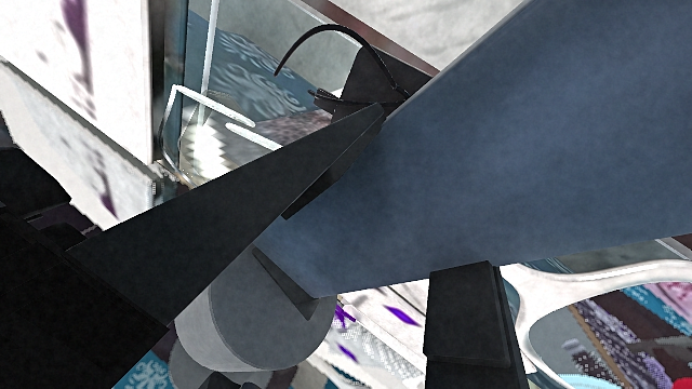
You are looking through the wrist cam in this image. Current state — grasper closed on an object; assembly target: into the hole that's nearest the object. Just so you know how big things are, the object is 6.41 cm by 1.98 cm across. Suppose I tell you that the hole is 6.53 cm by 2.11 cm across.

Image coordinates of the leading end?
x=289, y=259
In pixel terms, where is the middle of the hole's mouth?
x=289, y=276
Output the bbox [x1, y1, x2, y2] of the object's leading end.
[248, 221, 324, 298]
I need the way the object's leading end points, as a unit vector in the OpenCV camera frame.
[-0.65, 0.42, 0.64]
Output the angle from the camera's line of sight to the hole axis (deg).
37°
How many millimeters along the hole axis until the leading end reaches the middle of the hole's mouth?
7.5 mm
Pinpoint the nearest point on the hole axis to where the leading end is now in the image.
x=295, y=274
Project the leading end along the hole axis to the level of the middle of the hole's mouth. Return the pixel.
x=283, y=262
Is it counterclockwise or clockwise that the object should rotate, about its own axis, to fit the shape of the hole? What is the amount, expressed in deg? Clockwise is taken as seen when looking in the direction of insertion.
Clockwise, 7°
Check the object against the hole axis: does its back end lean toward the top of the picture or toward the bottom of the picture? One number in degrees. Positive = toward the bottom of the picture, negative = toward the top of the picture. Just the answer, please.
1
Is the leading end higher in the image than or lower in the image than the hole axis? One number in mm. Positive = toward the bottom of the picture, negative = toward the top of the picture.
-11.1
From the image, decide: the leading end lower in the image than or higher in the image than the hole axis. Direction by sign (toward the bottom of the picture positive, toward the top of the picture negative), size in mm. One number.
-11.1
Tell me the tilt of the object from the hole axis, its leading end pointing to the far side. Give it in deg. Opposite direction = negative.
10
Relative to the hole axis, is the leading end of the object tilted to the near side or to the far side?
Far side
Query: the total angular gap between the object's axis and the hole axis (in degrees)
10°
